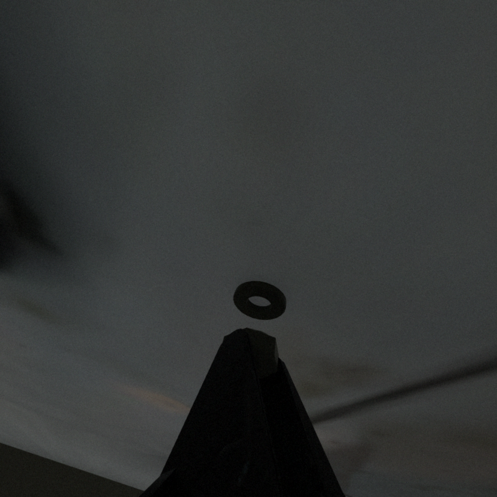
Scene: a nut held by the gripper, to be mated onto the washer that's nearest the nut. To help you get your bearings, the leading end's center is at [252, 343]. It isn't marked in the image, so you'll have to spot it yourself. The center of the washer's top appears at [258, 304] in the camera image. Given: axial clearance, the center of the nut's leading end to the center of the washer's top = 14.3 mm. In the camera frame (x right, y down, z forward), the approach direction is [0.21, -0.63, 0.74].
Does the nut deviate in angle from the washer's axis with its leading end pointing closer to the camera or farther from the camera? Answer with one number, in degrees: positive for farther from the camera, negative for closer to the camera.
4.2
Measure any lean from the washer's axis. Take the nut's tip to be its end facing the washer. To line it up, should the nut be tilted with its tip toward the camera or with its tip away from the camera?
Tilt it 4.2° with its tip toward the camera.
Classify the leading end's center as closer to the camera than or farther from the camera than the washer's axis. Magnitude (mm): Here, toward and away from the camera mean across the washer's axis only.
Closer, 2 mm
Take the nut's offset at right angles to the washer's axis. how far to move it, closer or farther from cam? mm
farther, 2 mm
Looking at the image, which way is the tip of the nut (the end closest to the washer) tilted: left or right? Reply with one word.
left
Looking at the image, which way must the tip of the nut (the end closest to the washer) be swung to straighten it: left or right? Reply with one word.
right
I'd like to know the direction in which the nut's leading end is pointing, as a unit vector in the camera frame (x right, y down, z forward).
[0.14, -0.59, 0.80]
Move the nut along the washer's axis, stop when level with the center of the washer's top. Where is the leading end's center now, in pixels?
[260, 302]
